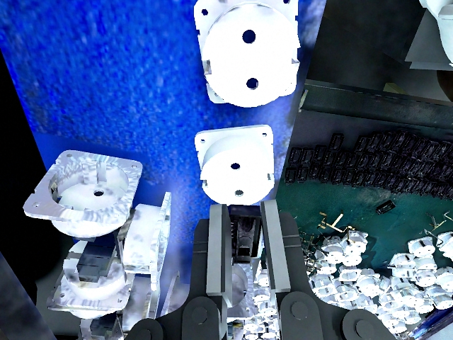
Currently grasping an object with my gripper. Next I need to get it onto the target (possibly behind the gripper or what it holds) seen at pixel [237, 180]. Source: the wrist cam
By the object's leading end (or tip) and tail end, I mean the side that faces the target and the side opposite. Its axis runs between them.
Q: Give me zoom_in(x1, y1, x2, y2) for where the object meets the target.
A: zoom_in(170, 140, 340, 310)
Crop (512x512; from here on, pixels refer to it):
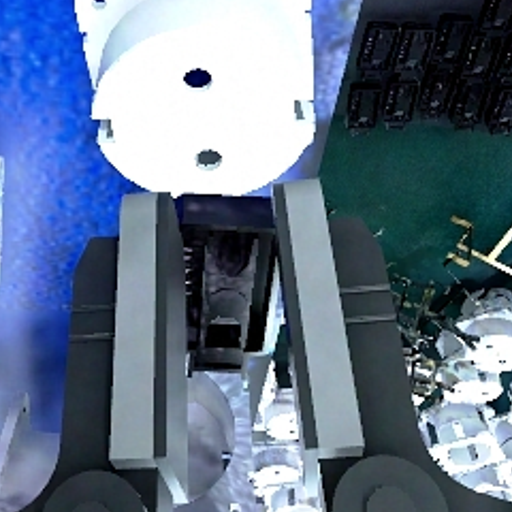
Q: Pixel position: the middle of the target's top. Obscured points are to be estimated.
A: [202, 122]
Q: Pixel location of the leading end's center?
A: [220, 271]
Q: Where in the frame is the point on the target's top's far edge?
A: [207, 202]
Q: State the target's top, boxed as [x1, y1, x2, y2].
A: [92, 29, 313, 201]
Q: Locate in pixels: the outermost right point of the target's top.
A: [315, 117]
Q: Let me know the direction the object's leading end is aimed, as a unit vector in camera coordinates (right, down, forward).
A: [0.04, -0.54, 0.84]
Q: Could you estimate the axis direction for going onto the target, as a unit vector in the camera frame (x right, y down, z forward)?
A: [0.01, -0.60, 0.80]
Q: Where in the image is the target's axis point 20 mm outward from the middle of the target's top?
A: [205, 198]
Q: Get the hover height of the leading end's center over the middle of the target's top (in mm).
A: 25.9 mm
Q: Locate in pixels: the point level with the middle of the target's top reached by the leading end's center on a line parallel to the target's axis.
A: [215, 167]
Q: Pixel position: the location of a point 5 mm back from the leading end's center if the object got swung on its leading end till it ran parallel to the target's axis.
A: [222, 294]
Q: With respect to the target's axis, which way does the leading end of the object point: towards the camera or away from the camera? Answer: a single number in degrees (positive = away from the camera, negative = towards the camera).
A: +5
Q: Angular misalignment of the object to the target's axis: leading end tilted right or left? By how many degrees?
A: Right, 1°
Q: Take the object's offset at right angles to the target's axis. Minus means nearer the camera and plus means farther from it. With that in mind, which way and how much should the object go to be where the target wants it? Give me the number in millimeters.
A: -11.6 mm
